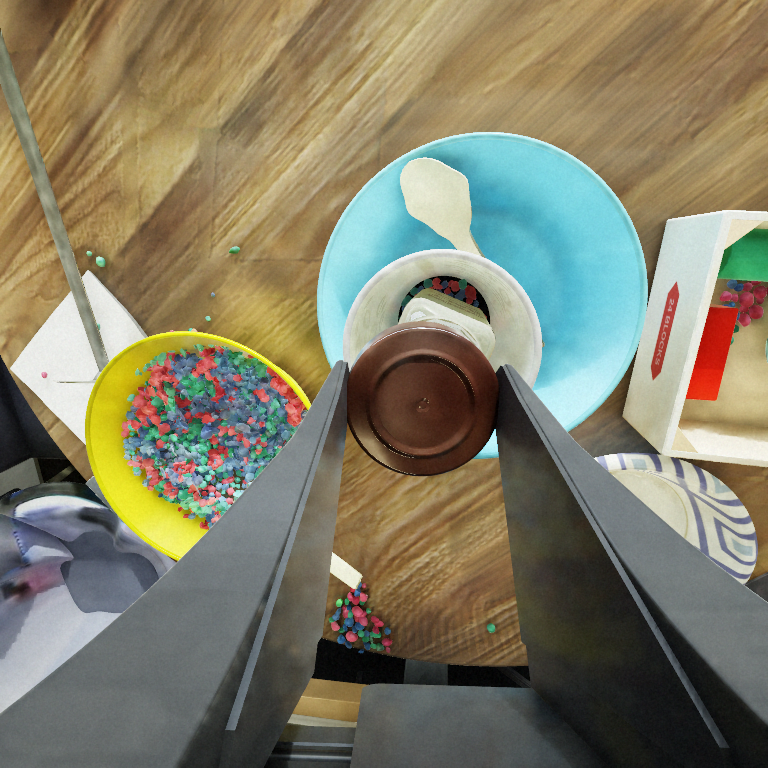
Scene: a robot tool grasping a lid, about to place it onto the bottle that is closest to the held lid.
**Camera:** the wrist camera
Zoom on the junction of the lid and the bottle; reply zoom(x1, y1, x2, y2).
zoom(270, 270, 550, 550)
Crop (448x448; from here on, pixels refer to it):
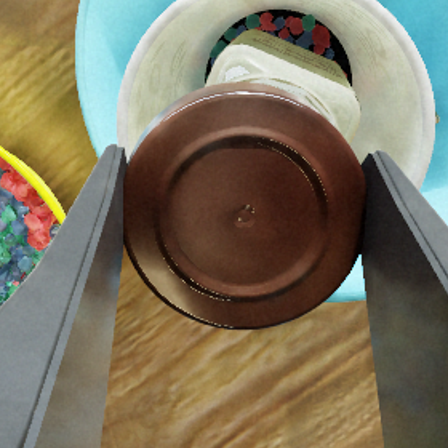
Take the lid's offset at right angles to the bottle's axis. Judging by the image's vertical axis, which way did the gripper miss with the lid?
Up
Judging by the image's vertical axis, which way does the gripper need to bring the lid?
Down
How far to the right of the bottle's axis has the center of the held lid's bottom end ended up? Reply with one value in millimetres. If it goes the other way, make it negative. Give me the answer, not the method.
-2.7
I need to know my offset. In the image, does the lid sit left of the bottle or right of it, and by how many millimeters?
Left of it, 2.7 mm
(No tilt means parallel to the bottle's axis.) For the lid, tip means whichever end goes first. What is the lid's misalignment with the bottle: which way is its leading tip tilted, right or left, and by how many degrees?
Left, 8 degrees
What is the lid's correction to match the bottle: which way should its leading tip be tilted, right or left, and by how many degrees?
Right, 8 degrees
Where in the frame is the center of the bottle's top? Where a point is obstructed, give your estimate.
(261, 165)
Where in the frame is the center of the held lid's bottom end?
(239, 198)
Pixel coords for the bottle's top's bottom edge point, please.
(258, 241)
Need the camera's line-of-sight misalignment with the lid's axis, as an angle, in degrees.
16
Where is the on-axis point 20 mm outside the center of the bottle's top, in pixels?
(256, 188)
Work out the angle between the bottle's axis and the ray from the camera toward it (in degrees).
15
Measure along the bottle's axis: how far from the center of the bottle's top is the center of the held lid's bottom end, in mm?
Hard to tell when looking along the axis: about 24 to 42 mm. A side view would help.
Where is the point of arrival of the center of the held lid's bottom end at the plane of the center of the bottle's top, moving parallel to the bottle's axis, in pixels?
(249, 155)
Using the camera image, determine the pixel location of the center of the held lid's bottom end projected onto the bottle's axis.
(253, 210)
